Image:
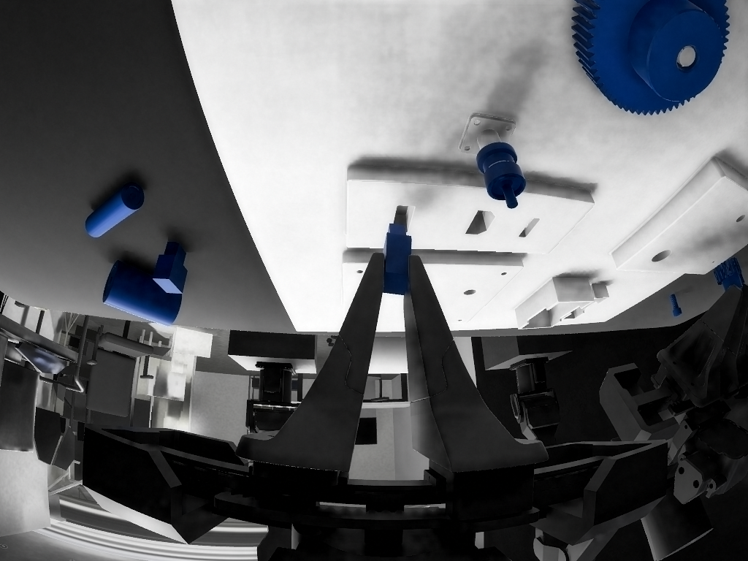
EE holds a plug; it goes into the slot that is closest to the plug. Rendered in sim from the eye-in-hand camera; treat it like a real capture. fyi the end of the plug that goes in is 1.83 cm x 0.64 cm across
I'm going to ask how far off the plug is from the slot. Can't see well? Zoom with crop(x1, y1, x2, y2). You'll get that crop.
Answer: crop(360, 180, 520, 340)
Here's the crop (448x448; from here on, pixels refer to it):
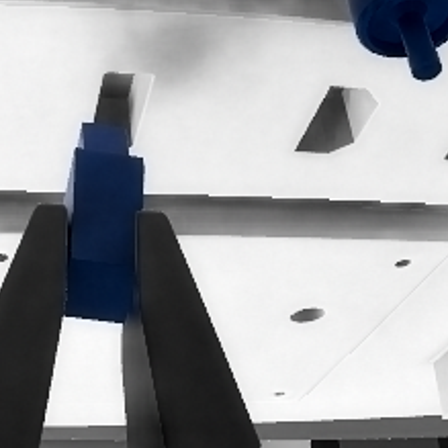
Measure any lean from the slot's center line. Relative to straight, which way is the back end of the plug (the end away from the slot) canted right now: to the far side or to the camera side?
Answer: Camera side
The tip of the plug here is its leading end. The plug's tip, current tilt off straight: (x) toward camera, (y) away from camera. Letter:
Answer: y
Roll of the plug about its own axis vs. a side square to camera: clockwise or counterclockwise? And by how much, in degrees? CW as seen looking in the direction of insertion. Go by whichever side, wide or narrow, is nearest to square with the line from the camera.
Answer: Clockwise, 13 degrees
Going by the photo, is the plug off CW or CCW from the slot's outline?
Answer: It's off 4° CW.
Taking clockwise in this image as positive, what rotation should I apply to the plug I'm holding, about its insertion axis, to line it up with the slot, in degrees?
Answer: -4°
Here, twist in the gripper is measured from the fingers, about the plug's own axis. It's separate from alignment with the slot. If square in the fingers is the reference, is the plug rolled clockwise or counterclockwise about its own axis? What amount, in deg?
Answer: Clockwise, 6 degrees
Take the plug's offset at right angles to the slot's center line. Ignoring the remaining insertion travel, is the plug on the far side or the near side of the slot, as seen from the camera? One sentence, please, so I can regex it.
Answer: It is on the near side.
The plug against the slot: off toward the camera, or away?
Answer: toward the camera
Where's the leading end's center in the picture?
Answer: [92, 177]
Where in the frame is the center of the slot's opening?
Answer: [119, 112]
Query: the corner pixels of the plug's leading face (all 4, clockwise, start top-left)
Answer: [82, 121], [126, 128], [101, 229], [60, 223]
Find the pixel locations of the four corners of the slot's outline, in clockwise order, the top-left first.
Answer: [104, 72], [154, 74], [132, 147], [87, 146]
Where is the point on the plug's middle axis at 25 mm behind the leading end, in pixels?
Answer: [98, 286]
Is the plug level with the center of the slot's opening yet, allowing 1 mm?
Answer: No
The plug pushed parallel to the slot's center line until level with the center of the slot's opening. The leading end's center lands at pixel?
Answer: [87, 107]
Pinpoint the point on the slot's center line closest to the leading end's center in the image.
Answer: [125, 181]
